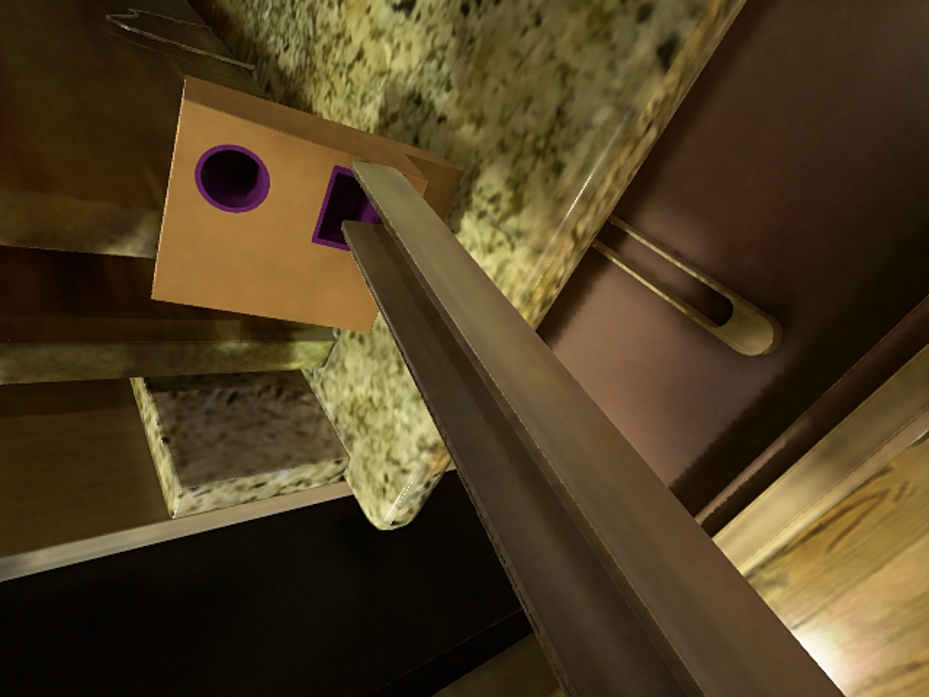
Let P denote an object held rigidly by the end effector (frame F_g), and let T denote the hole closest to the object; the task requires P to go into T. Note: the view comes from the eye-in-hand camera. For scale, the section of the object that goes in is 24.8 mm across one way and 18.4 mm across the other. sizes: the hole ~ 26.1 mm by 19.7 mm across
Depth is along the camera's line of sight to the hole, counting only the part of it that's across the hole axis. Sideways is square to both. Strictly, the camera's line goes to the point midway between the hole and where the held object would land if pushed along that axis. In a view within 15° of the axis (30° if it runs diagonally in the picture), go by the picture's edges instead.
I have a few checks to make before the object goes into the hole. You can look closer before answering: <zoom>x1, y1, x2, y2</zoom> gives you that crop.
<zoom>210, 90, 470, 350</zoom>
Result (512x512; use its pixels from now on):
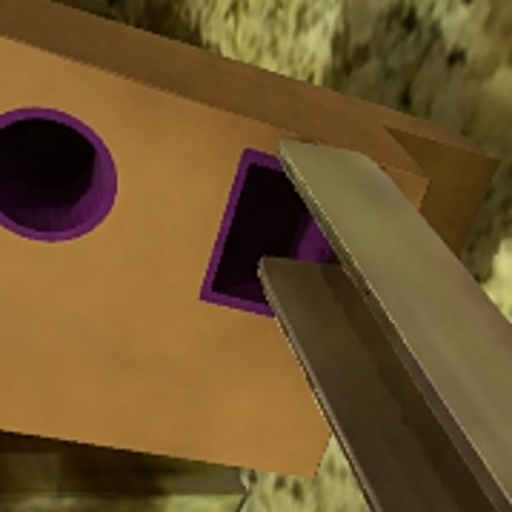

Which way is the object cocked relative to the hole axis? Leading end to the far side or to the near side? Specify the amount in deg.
0°

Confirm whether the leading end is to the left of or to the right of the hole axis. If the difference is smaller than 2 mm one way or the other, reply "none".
right

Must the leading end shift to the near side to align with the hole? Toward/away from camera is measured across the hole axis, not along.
no

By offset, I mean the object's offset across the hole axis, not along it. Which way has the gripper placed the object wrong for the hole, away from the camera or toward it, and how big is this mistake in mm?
Toward the camera, 4 mm.

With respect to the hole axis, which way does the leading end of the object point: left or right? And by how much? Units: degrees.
0°

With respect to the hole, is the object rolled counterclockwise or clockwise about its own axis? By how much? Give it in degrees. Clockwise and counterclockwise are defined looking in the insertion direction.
8° counterclockwise

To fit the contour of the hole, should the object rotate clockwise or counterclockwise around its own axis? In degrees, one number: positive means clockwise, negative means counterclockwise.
+8
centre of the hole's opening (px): (279, 242)
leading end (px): (309, 211)
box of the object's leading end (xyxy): [256, 137, 364, 277]
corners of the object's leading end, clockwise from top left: (277, 137), (364, 152), (339, 277), (256, 268)
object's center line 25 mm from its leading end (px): (344, 265)
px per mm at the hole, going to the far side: 5.0
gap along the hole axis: 4 mm
